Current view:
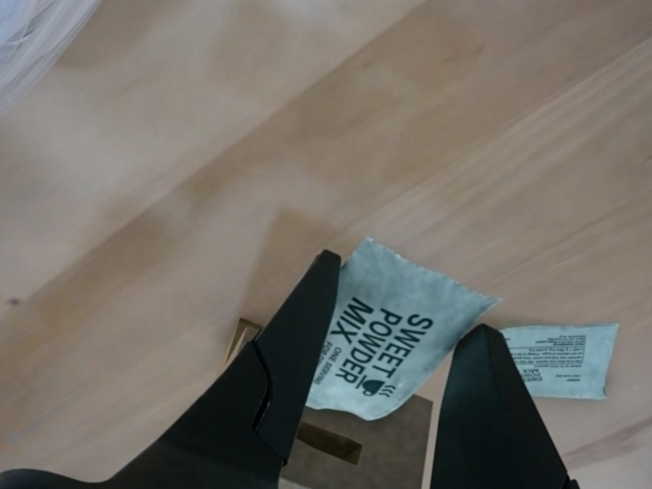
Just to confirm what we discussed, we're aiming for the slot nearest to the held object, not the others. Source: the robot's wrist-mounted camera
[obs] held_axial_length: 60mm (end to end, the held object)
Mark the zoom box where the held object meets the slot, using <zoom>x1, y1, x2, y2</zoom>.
<zoom>80, 99, 470, 489</zoom>
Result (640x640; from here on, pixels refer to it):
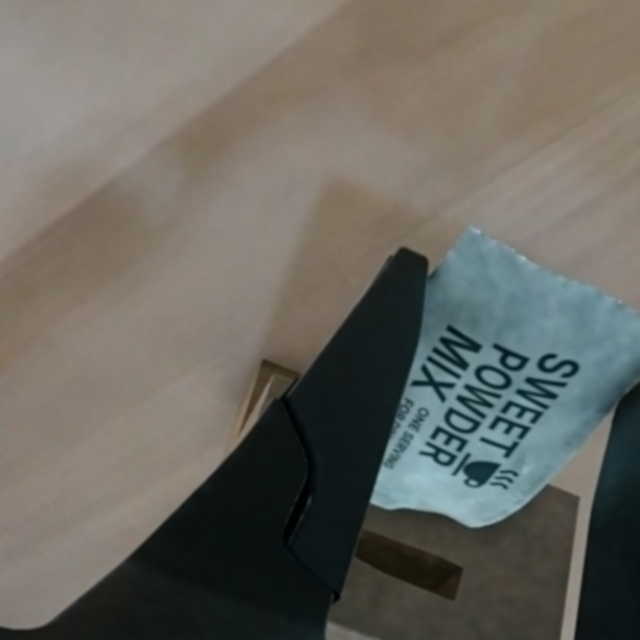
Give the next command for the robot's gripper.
Swing the held object's back end 6° left and 7° down in the image, pivoting on its leading end. Shift the held object 4.0 mm right and 3.0 mm down in the image. Then push it straight in.
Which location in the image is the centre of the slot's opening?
(370, 547)
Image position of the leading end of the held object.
(378, 497)
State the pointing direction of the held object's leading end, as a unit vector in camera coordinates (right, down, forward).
[-0.43, 0.60, 0.67]
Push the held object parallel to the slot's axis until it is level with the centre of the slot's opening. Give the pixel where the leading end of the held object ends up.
(348, 527)
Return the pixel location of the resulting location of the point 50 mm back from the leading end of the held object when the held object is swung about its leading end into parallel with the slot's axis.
(511, 361)
